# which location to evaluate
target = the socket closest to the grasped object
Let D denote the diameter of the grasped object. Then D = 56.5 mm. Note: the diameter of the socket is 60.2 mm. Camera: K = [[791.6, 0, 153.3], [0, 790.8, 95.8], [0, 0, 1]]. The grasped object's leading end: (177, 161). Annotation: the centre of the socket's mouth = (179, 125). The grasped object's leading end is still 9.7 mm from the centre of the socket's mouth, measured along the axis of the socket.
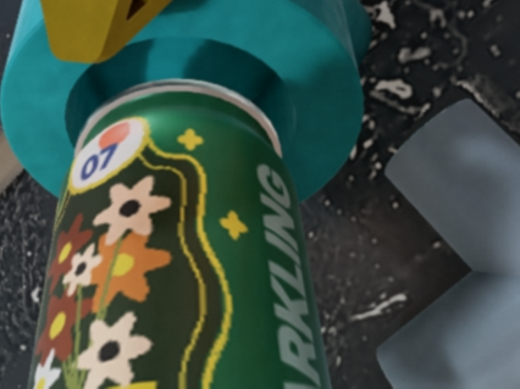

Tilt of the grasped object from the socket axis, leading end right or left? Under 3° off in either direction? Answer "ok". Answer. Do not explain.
ok
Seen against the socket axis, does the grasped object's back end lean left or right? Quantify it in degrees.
Right, 1°
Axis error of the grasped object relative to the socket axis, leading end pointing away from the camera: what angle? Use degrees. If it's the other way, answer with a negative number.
7
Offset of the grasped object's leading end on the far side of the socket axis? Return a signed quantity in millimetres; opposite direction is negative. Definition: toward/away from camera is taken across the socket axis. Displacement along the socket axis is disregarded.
3.3
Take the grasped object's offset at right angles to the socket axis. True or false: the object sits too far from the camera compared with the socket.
True
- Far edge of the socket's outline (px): (178, 199)
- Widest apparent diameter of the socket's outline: 231 px
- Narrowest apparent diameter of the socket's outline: 162 px
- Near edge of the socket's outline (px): (181, 36)
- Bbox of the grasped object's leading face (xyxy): [75, 78, 280, 233]
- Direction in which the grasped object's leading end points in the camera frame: [0.02, -0.60, 0.80]
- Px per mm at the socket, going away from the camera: 2.7
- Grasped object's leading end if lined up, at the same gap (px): (179, 153)
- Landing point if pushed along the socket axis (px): (178, 134)
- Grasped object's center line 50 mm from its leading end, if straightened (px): (174, 339)
